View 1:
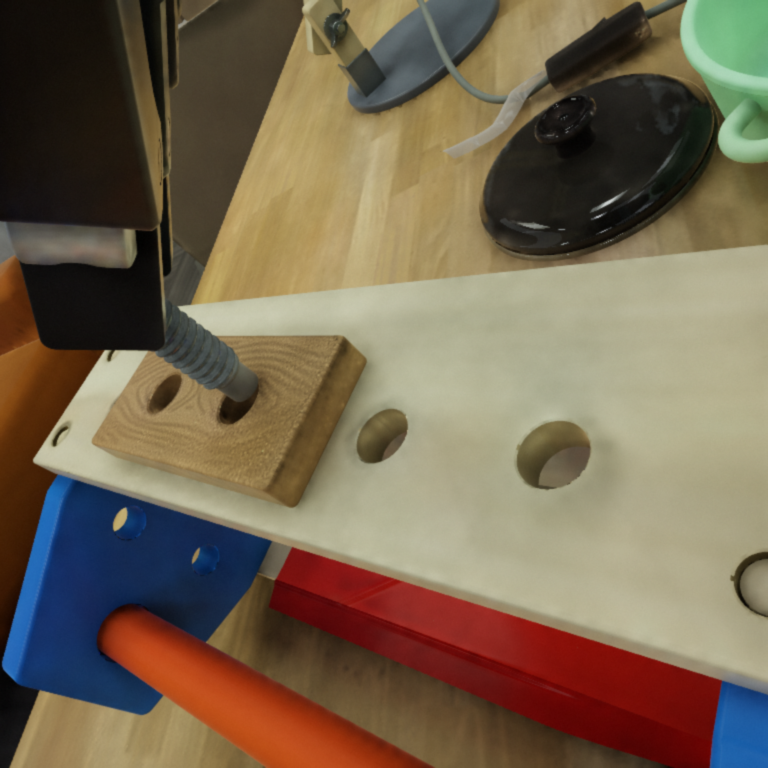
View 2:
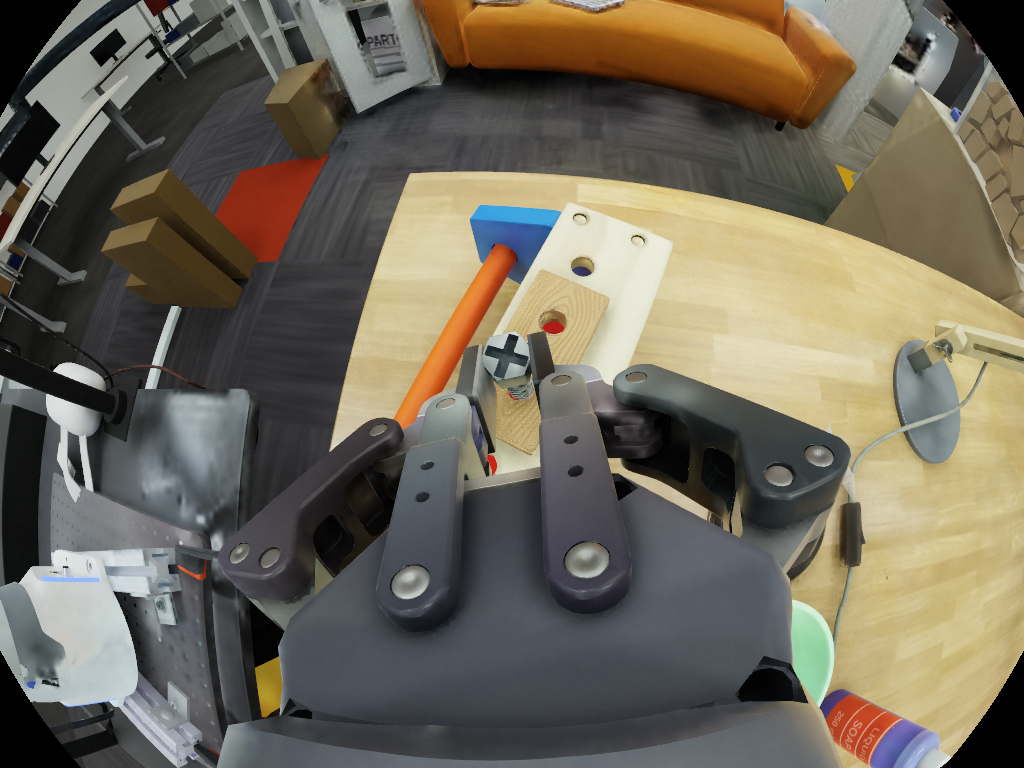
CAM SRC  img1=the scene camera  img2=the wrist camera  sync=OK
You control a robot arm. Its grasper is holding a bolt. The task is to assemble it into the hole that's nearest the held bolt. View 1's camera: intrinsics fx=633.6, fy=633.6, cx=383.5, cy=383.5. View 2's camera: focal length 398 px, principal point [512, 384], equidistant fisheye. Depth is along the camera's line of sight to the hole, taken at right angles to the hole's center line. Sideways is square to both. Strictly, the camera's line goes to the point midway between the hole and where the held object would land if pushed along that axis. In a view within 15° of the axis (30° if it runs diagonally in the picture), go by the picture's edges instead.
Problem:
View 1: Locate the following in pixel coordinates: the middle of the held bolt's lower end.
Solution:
[246, 388]
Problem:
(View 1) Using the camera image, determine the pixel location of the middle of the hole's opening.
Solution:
[237, 400]
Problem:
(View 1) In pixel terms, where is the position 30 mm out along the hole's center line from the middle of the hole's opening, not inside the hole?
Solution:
[140, 329]
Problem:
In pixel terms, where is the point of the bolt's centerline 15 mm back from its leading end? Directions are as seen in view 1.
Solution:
[202, 356]
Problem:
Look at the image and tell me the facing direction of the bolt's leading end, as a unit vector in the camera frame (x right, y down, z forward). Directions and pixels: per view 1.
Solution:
[0.53, 0.49, 0.69]
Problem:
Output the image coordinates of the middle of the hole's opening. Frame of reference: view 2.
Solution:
[519, 385]
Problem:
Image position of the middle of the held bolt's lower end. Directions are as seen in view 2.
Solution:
[523, 392]
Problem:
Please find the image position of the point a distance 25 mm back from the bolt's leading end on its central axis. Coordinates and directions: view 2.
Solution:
[516, 377]
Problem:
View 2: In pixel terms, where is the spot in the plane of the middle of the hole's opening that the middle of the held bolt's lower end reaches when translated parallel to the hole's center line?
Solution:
[523, 392]
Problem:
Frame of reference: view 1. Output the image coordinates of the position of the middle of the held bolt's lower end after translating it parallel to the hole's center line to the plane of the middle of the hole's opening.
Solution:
[248, 389]
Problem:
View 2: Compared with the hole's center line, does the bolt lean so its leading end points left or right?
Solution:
Right
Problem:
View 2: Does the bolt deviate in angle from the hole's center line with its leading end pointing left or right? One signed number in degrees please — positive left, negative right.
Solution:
-4
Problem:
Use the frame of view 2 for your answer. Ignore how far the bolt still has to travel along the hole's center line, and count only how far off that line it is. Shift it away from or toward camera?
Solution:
Away
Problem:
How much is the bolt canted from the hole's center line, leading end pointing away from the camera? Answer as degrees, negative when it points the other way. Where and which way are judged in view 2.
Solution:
1
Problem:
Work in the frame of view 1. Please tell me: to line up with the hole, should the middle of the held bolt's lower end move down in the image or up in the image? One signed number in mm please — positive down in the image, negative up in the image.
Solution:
3.8
